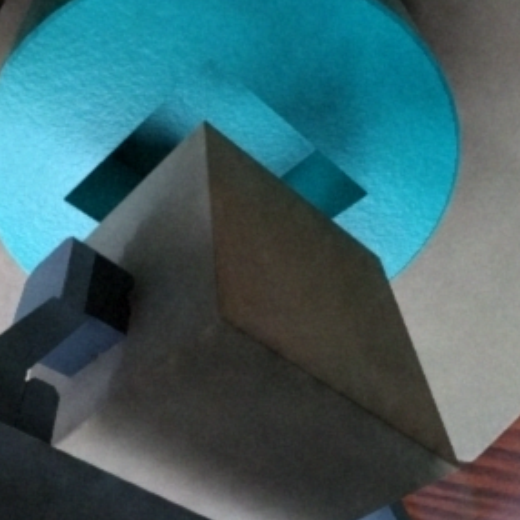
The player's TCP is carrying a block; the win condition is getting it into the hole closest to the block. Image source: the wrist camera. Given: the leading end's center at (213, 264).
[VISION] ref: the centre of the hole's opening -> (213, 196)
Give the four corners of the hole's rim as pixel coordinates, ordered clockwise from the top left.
(61, 199), (210, 56), (369, 193), (216, 299)
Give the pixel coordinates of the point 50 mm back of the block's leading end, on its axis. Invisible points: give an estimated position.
(229, 435)
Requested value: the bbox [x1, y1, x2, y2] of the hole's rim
[61, 56, 369, 299]
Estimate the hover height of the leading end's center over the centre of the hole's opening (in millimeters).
26 mm
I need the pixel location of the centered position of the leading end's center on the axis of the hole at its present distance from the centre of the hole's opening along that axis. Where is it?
(216, 262)
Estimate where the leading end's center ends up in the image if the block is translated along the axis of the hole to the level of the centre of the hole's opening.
(210, 198)
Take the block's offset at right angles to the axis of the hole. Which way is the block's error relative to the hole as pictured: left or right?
Left
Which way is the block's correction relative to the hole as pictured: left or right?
Right
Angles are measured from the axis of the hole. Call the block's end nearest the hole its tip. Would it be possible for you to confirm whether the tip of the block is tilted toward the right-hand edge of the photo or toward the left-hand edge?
It is tilted toward the left-hand edge.
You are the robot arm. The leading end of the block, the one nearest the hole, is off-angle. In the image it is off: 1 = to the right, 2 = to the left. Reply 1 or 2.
2
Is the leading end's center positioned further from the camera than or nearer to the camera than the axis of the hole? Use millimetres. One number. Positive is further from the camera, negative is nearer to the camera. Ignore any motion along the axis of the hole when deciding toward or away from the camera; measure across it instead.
0
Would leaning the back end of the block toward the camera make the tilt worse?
Yes
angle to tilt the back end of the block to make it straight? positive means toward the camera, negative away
-4°
